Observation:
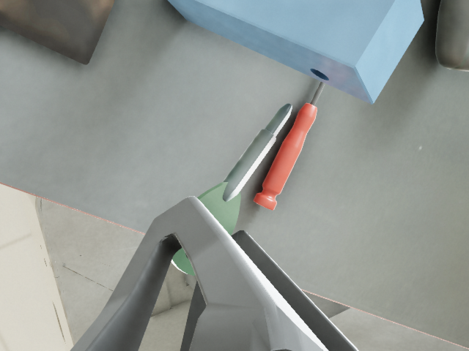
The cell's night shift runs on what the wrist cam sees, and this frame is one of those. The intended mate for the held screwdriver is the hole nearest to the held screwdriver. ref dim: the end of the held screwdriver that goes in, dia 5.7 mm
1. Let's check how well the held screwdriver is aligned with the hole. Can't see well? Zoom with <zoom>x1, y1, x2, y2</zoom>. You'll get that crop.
<zoom>200, 50, 380, 230</zoom>
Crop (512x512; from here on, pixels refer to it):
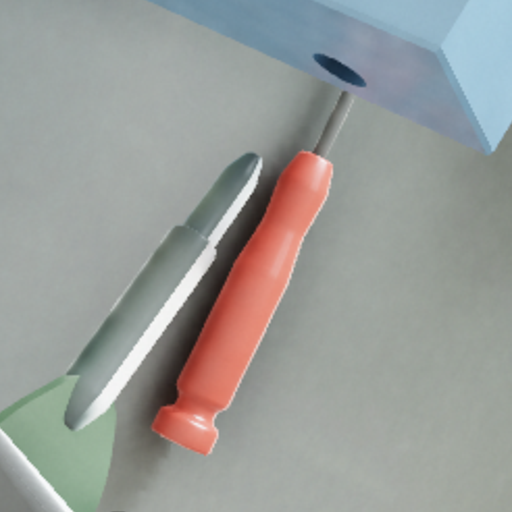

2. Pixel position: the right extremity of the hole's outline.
(366, 86)

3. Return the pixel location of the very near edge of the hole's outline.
(343, 64)

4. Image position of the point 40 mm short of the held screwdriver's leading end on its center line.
(46, 441)

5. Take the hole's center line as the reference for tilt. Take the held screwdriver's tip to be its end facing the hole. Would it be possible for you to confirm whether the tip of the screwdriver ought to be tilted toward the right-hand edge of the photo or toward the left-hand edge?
It ought to be tilted toward the left-hand edge.

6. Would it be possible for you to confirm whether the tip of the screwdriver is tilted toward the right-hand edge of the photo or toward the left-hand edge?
It is tilted toward the right-hand edge.

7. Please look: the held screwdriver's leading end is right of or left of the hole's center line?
Left

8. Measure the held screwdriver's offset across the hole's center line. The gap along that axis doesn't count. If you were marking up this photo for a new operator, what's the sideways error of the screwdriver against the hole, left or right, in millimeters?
Left, 2.9 mm

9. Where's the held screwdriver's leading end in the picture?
(255, 156)

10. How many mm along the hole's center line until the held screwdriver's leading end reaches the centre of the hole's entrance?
11.3 mm

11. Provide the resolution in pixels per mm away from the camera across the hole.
2.2

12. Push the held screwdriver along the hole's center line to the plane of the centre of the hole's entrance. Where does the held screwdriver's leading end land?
(309, 68)

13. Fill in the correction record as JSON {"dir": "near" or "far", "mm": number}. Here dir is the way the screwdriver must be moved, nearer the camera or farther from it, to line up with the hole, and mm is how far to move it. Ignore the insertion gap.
{"dir": "near", "mm": 6.5}

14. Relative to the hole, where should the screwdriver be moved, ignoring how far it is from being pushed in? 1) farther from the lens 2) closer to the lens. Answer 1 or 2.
2

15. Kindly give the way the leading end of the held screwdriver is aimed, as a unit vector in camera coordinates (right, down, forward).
[0.56, -0.77, 0.31]

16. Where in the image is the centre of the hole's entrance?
(339, 70)

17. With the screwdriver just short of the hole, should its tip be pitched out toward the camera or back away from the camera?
Out toward the camera
